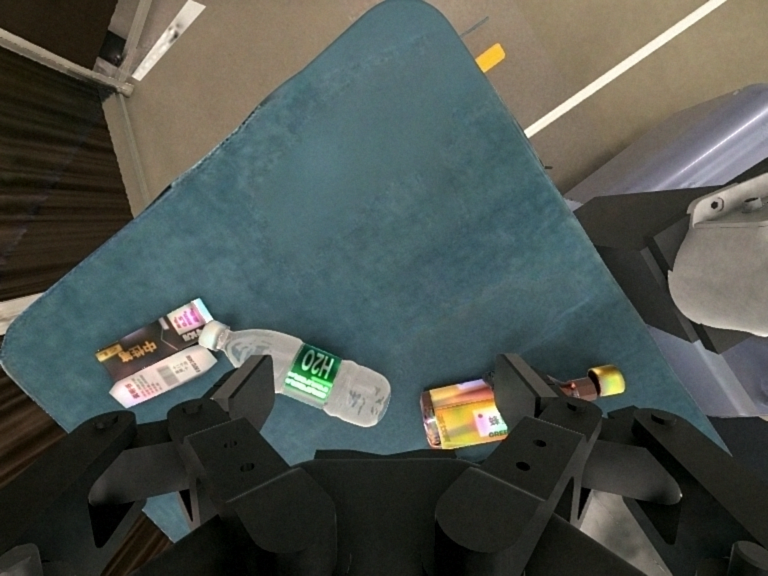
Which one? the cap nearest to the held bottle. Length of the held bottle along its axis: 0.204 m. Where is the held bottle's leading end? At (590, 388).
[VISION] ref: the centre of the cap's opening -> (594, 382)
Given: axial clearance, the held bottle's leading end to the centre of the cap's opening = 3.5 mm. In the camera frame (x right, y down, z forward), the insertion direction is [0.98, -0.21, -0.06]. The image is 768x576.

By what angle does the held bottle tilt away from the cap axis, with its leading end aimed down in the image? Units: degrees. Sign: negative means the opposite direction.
0
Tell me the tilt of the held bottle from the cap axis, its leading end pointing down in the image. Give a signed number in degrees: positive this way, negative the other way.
0
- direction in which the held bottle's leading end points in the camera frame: [0.97, -0.22, -0.06]
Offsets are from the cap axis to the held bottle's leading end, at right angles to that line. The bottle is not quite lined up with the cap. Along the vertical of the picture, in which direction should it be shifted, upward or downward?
Upward
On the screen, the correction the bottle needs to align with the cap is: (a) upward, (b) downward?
(a) upward
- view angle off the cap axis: 68 degrees
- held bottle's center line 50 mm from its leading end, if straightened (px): (549, 396)
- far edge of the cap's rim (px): (589, 383)
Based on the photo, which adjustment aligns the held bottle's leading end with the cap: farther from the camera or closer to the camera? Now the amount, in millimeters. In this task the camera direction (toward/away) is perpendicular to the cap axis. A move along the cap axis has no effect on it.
Can't tell exactly from this view: somewhere between 13 mm closer and 0 mm. A closer look or another angle would help.
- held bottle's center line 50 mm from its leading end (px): (549, 396)
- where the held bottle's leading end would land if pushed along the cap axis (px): (593, 387)
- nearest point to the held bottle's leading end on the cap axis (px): (591, 383)
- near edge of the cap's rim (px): (599, 381)
